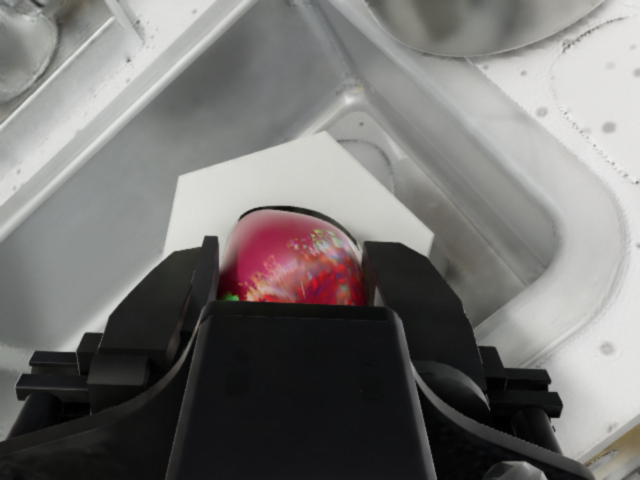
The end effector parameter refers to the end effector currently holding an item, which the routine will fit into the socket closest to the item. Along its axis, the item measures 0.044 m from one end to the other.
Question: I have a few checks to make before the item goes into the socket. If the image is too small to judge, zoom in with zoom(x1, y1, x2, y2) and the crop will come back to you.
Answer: zoom(110, 140, 390, 420)
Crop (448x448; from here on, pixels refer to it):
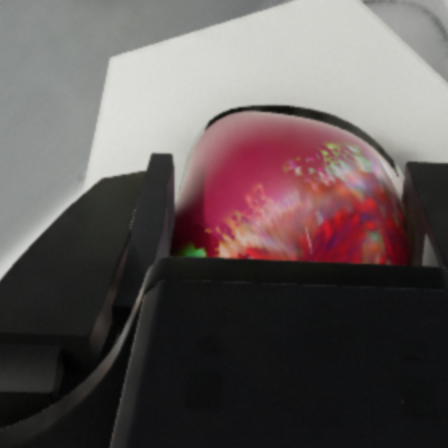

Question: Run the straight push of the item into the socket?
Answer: Yes. It's lined up and straight, so slide it straight in.
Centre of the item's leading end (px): (289, 222)
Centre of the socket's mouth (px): (290, 221)
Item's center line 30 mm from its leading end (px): (288, 257)
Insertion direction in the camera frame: [-0.03, -0.13, 0.99]
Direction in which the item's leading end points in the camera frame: [-0.04, -0.11, 0.99]
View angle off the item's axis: 10 degrees
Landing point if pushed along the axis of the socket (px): (289, 220)
